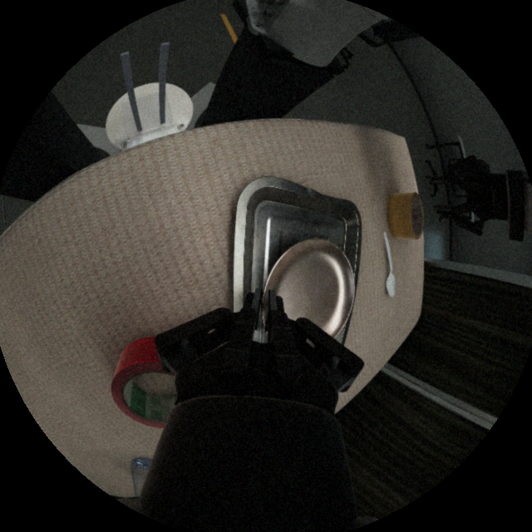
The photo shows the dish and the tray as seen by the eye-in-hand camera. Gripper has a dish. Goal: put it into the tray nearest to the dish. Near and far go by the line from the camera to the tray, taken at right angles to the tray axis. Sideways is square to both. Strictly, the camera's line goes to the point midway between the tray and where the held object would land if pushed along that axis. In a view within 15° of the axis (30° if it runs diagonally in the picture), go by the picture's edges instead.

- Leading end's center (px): (310, 298)
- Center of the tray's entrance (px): (308, 296)
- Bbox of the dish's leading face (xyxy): [270, 252, 340, 340]
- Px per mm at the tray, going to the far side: 0.6
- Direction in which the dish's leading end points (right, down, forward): [-0.44, -0.07, 0.90]
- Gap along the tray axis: 5 mm
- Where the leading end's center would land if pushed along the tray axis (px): (307, 297)
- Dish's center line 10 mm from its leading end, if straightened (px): (315, 300)
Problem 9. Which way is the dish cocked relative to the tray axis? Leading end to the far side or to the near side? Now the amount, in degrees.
Far side, 2.3°
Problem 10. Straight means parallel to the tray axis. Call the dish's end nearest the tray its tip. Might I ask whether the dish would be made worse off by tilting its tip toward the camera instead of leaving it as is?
No
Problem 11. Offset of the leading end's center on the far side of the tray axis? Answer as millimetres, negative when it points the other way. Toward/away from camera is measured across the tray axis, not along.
-1
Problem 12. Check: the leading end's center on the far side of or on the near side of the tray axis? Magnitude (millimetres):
Near side, 1 mm
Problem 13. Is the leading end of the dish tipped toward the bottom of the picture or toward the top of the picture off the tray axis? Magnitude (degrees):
Down, 4.2°
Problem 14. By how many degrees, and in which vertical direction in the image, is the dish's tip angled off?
4.2° down
